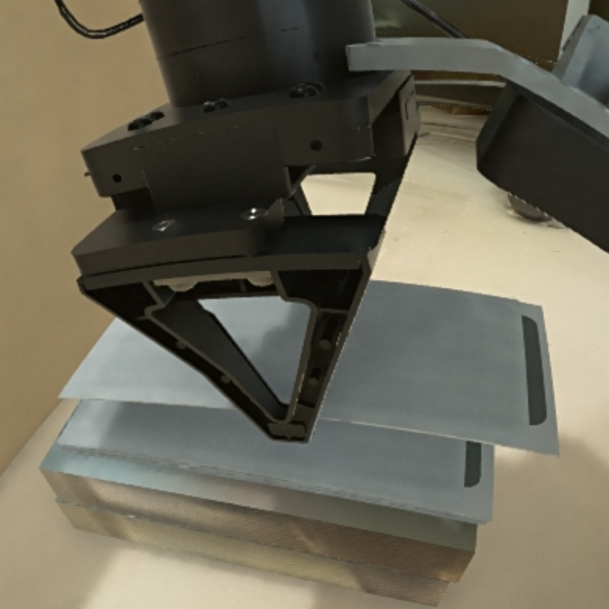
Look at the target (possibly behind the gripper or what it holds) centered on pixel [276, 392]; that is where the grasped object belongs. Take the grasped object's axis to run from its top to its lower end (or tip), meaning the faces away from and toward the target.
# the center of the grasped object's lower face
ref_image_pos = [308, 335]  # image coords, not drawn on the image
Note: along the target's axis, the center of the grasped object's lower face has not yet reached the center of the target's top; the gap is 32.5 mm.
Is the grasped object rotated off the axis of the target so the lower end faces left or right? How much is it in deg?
right, 4.6°
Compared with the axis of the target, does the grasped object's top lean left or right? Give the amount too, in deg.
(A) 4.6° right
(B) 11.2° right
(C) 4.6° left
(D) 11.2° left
C
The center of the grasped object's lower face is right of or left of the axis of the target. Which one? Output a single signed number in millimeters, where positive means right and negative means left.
+13.6
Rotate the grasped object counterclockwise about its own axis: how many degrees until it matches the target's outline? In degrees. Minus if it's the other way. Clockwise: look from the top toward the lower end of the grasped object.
+1.2
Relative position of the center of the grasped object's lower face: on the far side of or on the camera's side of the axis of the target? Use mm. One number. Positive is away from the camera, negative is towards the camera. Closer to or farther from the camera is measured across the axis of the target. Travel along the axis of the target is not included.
-4.1
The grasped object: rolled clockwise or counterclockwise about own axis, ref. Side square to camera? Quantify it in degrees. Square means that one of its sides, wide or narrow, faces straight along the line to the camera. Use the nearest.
clockwise, 17.3°
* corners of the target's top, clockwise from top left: [135, 320], [482, 365], [480, 513], [55, 441]
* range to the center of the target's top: 21.8 cm
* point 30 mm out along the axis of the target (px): [272, 335]
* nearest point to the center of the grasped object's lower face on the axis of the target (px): [271, 330]
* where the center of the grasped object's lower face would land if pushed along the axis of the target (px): [309, 397]
